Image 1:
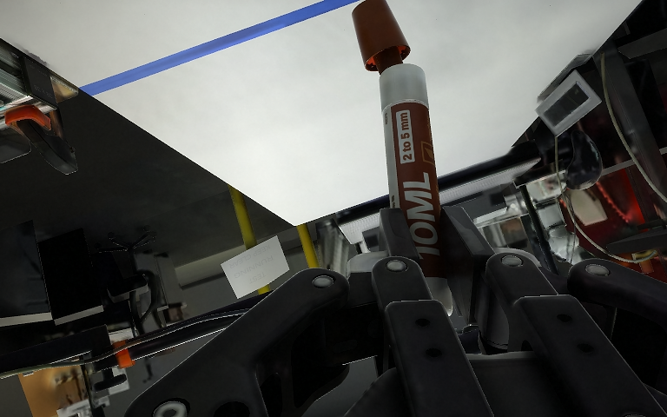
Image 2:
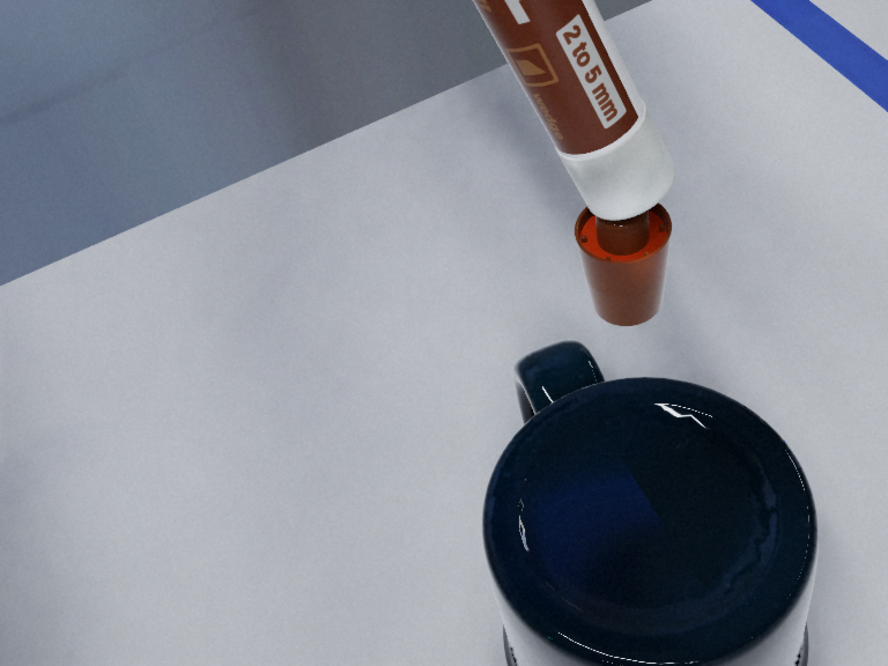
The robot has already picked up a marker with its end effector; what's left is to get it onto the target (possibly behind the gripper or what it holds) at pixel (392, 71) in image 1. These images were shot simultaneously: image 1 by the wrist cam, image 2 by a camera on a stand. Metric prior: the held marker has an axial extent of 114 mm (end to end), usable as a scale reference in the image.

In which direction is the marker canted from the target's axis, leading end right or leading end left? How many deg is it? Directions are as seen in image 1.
right, 12°
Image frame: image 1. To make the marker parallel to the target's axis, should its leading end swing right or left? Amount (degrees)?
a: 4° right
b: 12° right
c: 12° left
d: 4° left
c
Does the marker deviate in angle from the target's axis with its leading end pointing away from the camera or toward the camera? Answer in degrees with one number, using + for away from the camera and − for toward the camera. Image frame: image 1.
15
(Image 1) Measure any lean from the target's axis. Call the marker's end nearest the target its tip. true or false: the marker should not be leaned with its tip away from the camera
true
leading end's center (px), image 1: [401, 77]
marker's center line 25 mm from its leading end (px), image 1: [407, 133]
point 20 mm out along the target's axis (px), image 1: [409, 117]
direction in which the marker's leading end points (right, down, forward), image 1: [-0.04, -0.93, 0.37]
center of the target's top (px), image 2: [621, 208]
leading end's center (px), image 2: [631, 187]
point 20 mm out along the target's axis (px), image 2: [616, 129]
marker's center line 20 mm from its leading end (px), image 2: [589, 107]
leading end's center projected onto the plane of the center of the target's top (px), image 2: [631, 201]
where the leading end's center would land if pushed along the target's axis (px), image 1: [398, 68]
